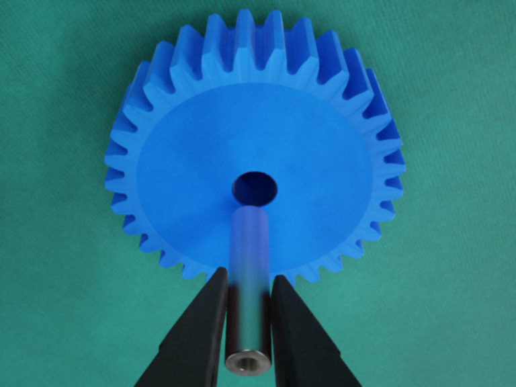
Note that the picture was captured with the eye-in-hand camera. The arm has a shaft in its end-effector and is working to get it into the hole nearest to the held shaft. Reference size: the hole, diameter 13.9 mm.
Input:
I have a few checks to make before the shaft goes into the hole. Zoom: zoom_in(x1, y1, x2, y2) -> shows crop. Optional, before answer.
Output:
zoom_in(120, 130, 340, 350)
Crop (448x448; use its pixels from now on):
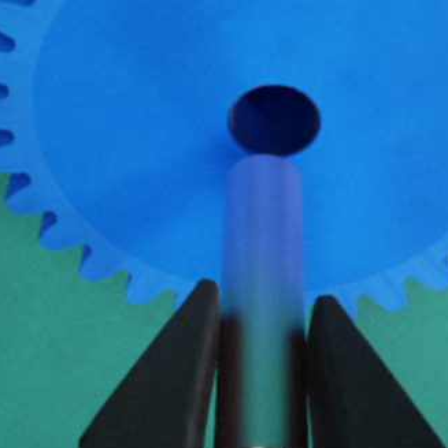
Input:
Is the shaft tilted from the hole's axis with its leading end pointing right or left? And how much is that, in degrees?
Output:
0 deg
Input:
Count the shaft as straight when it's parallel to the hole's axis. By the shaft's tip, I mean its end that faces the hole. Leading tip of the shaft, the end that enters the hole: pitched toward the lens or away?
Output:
Toward the lens
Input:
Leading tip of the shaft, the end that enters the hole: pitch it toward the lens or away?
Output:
Away
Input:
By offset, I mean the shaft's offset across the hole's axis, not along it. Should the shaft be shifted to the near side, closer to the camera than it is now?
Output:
Yes
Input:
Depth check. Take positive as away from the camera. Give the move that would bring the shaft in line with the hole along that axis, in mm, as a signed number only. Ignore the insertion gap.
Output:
-6
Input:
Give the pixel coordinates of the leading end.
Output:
[263, 180]
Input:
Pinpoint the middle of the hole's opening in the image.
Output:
[274, 122]
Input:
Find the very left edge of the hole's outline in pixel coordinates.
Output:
[230, 122]
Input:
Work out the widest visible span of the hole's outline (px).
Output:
87 px
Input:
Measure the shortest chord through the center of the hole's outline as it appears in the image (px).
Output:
69 px
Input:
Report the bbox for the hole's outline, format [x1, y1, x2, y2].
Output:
[230, 86, 317, 156]
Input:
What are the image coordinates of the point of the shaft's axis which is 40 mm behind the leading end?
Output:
[261, 389]
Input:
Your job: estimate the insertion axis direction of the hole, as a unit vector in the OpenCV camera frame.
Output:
[0.00, -0.60, 0.80]
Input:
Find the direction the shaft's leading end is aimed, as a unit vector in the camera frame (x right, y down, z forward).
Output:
[-0.01, -0.66, 0.75]
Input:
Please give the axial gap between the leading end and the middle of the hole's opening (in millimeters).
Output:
7 mm
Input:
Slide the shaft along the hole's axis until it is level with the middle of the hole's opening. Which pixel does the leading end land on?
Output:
[263, 153]
